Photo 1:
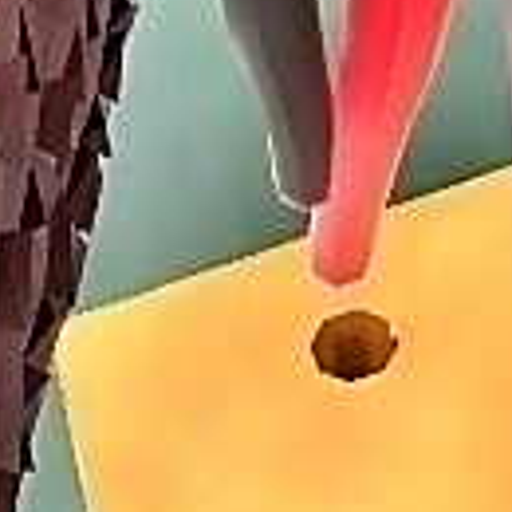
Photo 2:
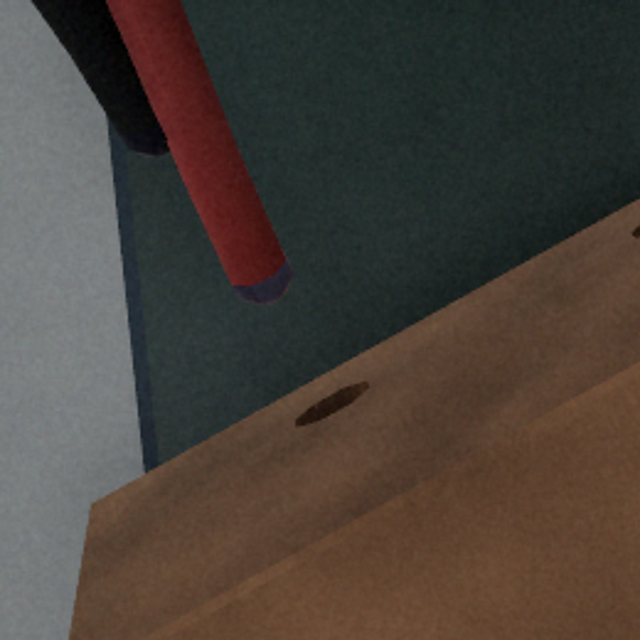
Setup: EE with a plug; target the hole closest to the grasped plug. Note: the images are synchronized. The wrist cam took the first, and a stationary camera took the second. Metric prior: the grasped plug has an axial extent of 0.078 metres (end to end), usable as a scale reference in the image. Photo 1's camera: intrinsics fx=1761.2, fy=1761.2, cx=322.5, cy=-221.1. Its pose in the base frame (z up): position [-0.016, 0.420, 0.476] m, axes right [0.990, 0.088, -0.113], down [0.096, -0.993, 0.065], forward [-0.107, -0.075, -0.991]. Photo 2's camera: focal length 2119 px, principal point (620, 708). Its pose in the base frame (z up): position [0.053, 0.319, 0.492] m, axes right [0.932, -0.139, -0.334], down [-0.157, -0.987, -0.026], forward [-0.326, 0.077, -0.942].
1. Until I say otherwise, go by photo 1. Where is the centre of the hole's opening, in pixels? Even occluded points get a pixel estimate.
(353, 344)
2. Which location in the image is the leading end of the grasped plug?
(339, 269)
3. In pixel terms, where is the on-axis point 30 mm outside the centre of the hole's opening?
(297, 98)
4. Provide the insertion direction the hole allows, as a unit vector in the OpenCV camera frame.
[0.15, 0.80, 0.58]
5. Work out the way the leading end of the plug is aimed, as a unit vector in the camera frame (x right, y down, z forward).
[-0.01, 0.61, 0.79]
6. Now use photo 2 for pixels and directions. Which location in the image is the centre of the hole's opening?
(332, 404)
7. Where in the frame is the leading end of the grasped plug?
(272, 297)
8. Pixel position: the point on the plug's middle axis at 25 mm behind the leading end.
(134, 28)
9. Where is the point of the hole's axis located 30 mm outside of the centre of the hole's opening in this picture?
(143, 80)
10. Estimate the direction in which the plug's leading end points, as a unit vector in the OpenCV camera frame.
[0.31, 0.68, 0.66]
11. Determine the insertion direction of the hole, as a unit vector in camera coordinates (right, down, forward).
[0.45, 0.80, 0.39]
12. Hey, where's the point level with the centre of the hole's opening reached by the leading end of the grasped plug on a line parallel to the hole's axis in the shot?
(334, 403)
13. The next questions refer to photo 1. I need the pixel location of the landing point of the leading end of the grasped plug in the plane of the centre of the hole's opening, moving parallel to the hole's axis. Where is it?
(357, 346)
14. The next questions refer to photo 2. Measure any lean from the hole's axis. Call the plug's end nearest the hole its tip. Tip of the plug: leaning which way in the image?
Left
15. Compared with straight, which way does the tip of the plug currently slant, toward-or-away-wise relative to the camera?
Away from the camera
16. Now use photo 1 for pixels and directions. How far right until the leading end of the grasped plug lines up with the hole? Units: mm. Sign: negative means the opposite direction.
-0.3
